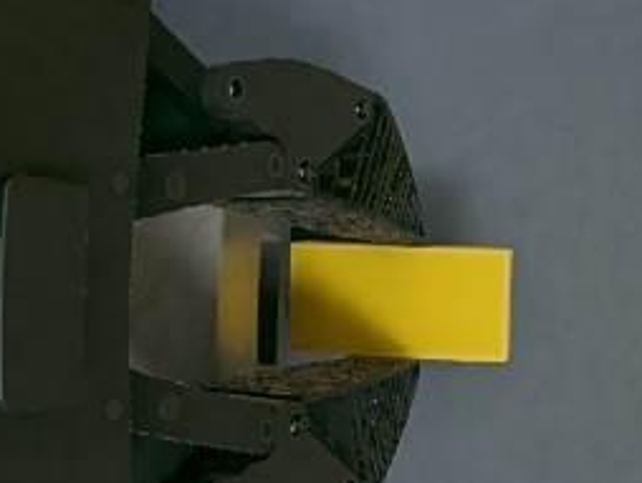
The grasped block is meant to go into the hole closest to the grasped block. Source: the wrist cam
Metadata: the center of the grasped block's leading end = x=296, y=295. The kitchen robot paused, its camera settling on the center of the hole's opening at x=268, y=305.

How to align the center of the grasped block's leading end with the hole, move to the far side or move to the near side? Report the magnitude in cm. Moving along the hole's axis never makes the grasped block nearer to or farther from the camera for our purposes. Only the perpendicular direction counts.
Hard to tell from this view: somewhere between 1.5 cm to the near side and 0.4 cm to the near side. I'd look again from closer, or from another side.
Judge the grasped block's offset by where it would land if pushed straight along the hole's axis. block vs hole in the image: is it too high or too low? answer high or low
high
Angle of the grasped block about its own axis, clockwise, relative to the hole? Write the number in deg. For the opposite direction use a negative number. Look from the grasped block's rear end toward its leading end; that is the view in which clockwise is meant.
-5
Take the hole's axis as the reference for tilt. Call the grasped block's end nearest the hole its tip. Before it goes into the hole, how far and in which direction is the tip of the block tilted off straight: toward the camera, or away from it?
4° away from the camera
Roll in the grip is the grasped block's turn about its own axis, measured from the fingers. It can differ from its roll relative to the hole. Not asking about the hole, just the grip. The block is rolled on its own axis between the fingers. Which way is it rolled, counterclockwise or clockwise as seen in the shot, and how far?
Counterclockwise, 5°
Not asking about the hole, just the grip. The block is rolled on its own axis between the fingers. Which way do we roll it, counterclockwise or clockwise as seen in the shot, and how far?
Clockwise, 5°
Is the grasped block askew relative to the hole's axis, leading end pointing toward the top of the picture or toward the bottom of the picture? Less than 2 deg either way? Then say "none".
none
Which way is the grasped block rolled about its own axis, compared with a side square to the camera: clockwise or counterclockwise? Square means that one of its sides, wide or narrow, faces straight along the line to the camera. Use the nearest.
counterclockwise
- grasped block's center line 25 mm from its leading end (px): x=386, y=299
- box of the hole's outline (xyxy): [256, 238, 281, 374]
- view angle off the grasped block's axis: 72 deg
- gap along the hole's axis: 0.6 cm
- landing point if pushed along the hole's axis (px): x=275, y=294
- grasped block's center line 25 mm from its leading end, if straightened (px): x=387, y=299
